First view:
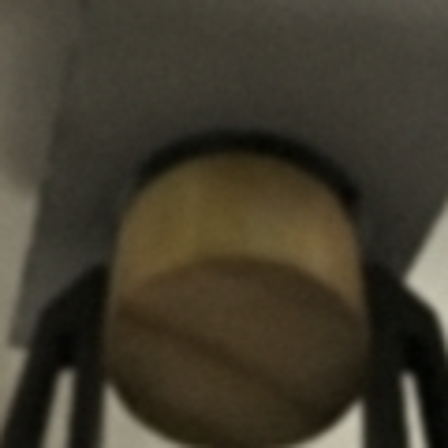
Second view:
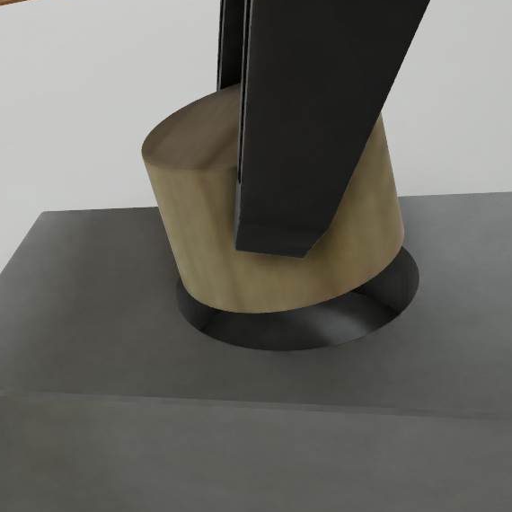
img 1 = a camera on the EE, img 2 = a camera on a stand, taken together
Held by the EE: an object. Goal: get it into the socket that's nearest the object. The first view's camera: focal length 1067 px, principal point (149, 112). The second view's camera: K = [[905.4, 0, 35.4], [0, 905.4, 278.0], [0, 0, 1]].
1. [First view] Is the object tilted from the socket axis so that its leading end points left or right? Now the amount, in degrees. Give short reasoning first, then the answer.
Leading end at (236, 251)
20 mm back along its center line: (235, 355)
If it were straight, that would be at (226, 369)
The difference has a component of 8.6 px right
At about 8.47 px/mm, that's 8.6 / 8.47 = 1.0 mm
Its tail end leans asin(1.0 / 20) = 3° that way, so its leading end points left
So: Left, 3°
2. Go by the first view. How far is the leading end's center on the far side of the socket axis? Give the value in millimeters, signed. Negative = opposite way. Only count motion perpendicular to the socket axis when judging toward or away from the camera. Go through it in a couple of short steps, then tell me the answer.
The first view: leading end at (236, 251), socket at (241, 227)
The second view: leading end at (288, 252), socket at (292, 279)
Let g be the gap along the axis, d the offset away from the first view's camera, and s the offset to the right in the first view
s ≈ -0.5 mm
In the first view it looks 3.3 mm out along the axis: 0.68 g + 0.73 d = 3.3
In the second view it looks -0.1 mm across the axis (right is positive): 1.0 d - 0.04 s = -0.1
Solving: g = 5.0 mm, d = -0.1 mm
So: -0.1
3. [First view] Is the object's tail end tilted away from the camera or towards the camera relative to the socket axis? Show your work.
Leading end at (236, 251)
20 mm back along its center line: (235, 355)
If it were straight, that would be at (226, 369)
The difference has a component of 13.8 px towards the camera
At about 5.57 px/mm, that's 13.8 / 5.57 = 2.5 mm
Its tail end leans asin(2.5 / 20) = 7° that way, so its leading end points away from the camera
So: Towards
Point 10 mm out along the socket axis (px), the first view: (237, 280)
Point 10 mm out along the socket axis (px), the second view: (286, 220)
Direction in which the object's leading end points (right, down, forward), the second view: [0.34, 0.84, 0.42]
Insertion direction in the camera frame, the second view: [0.23, 0.84, 0.50]
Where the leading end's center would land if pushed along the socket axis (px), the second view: (291, 281)
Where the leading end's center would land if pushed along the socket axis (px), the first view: (238, 226)
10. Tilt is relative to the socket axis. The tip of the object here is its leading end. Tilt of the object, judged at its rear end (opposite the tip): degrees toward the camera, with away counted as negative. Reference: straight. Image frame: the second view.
-3°
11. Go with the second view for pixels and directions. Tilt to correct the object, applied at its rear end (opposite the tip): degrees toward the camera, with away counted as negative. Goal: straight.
3°
